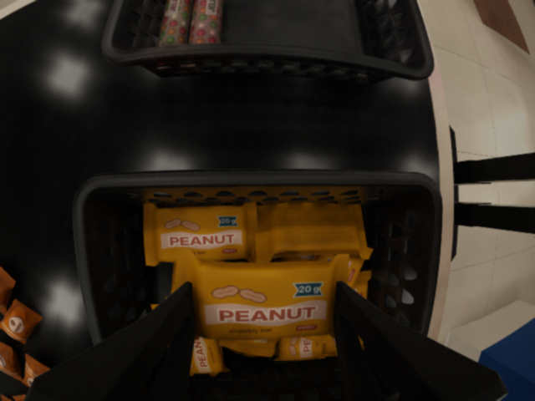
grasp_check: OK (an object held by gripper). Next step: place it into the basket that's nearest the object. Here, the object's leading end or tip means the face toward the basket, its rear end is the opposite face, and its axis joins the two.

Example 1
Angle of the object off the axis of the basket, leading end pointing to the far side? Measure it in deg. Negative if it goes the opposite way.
-2.5
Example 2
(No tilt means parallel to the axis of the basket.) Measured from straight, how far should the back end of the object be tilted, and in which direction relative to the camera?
2.5°, toward the camera
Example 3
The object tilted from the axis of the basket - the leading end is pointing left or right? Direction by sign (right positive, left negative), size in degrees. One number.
2.1
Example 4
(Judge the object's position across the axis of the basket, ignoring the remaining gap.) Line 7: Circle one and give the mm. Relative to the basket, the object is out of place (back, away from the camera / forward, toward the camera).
Forward, toward the camera, 22.1 mm
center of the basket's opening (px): [270, 331]
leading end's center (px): [264, 296]
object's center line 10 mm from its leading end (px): [265, 306]
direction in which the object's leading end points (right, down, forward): [-0.07, -0.07, 0.99]
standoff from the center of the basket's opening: 6.2 mm
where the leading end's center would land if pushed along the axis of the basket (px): [262, 291]
